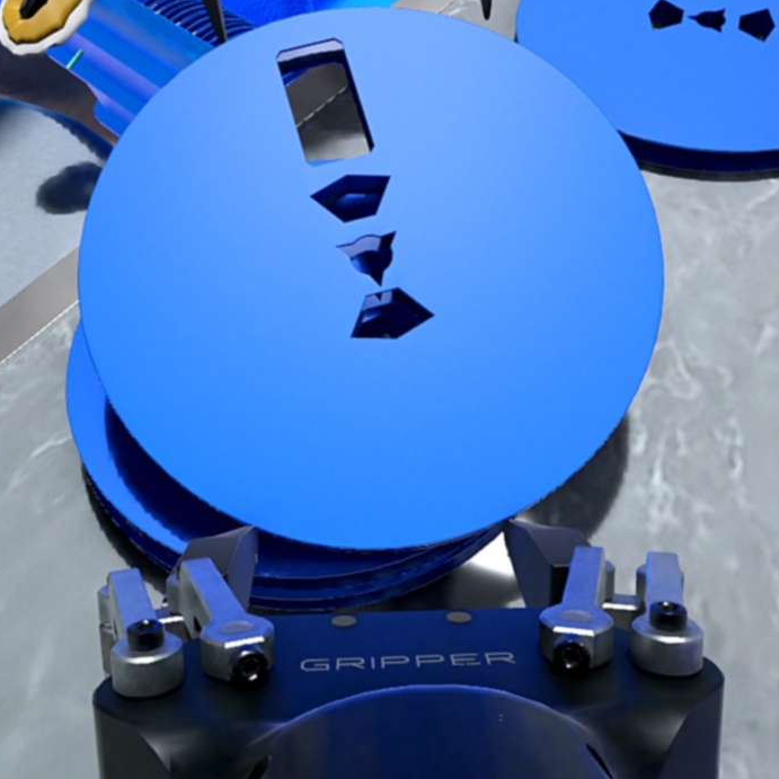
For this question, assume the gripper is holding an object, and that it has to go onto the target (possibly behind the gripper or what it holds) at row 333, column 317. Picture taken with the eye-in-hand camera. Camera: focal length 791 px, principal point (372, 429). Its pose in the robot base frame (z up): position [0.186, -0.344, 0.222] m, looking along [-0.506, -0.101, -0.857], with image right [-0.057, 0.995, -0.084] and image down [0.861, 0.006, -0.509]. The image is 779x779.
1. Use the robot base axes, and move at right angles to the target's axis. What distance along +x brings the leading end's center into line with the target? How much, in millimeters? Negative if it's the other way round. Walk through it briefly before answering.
Move right ≈ -21.2 mm, along [-0.21, 0.98, 0.00]
Move to the far side ≈ 1.0 mm, along [-0.98, -0.21, 0.00]
x: -21.2 × -0.21 + 1.0 × -0.98 = 3.5 mm
So: 3.5

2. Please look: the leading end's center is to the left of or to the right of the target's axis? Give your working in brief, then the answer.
Leading end at (371, 271), target at (317, 333)
Gap along the axis ≈ 27.8 mm
Pushed straight on, it lands at (377, 325)
Its miss has a component of 60.9 px right
Scale that way ≈ 2.87 px/mm
Offset = 60.9 / 2.87 = 21.2 mm
So: Right

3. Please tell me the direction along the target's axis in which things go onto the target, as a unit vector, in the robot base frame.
[0.00, 0.00, -1.00]

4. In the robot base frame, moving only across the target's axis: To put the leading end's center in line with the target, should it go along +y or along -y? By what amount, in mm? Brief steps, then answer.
Move right ≈ -21.2 mm, along [-0.21, 0.98, 0.00]
Move to the far side ≈ 1.0 mm, along [-0.98, -0.21, 0.00]
y: -21.2 × 0.98 + 1.0 × -0.21 = -21.0 mm
So: -y, 21.0 mm

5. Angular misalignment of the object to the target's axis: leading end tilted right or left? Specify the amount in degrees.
Left, 2°

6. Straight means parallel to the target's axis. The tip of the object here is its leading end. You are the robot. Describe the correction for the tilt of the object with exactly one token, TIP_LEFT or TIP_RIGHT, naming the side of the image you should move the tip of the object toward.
TIP_RIGHT

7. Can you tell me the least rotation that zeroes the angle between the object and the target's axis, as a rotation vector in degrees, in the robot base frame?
[6, -17, 0]

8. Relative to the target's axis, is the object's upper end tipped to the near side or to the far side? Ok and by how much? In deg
Near side, 18°

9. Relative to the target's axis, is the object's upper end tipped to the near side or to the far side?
Near side

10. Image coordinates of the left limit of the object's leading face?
(91, 316)

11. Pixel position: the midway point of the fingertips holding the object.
(379, 526)

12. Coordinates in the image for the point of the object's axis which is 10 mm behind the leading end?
(371, 257)

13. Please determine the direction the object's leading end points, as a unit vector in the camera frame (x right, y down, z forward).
[0.00, 0.23, 0.97]

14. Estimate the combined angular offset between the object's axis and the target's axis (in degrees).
18°
